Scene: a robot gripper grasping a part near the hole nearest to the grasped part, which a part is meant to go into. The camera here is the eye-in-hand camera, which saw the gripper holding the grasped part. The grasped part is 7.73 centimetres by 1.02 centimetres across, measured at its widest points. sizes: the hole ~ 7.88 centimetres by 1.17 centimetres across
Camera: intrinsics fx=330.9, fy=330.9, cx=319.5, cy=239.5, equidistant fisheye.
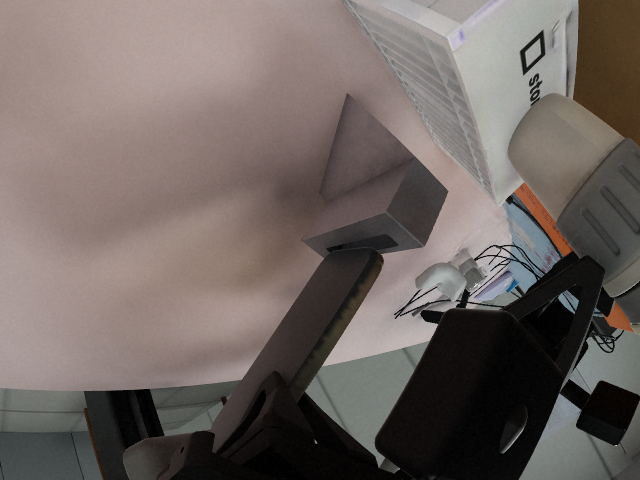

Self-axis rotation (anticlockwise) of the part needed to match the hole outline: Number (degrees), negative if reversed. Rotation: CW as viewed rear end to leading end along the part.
-2
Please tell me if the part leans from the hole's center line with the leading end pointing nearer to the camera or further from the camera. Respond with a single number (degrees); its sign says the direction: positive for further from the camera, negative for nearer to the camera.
-5
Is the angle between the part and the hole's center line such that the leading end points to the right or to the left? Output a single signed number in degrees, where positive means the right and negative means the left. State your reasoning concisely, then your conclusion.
Leading end at (355, 251)
50 mm back along its center line: (314, 315)
If it were straight, that would be at (317, 316)
The difference has a component of 3.4 px to the left
At about 1.6 px/mm, that's 3.4 / 1.6 = 2.1 mm
Its rear end leans asin(2.1 / 50) = 2° that way, so its leading end points to the right
Answer: 2
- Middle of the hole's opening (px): (357, 247)
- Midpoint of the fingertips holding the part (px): (278, 382)
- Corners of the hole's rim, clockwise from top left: (325, 248), (386, 233), (400, 245), (336, 257)
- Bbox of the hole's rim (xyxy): [325, 233, 400, 257]
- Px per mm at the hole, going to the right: 1.5
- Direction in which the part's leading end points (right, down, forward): [0.54, -0.80, 0.27]
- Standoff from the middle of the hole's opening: 3.1 mm
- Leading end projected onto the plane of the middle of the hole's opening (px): (357, 248)
